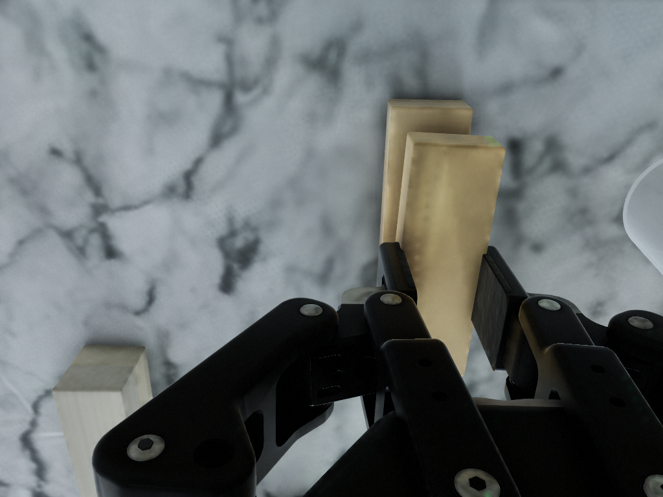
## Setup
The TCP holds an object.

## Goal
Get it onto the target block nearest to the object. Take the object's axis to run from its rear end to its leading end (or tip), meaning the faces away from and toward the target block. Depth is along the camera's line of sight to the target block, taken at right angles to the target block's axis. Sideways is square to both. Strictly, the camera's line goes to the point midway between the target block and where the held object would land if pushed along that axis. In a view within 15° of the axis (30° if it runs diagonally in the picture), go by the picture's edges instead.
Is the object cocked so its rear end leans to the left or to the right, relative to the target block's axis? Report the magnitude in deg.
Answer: 1° right
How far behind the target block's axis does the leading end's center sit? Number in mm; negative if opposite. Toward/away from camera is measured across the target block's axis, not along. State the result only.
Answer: +5.7
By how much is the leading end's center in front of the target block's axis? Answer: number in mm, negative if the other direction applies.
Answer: -5.7
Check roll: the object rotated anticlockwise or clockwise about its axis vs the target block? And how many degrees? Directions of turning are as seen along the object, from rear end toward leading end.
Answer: 2° clockwise
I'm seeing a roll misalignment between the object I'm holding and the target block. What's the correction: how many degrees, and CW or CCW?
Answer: 2° CCW
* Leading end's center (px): x=433, y=250
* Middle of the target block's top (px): x=422, y=222
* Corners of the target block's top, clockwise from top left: x=391, y=106, x=475, y=108, x=448, y=319, x=377, y=318
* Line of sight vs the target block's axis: 24°
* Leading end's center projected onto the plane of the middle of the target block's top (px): x=428, y=236
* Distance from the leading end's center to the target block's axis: 5.8 mm
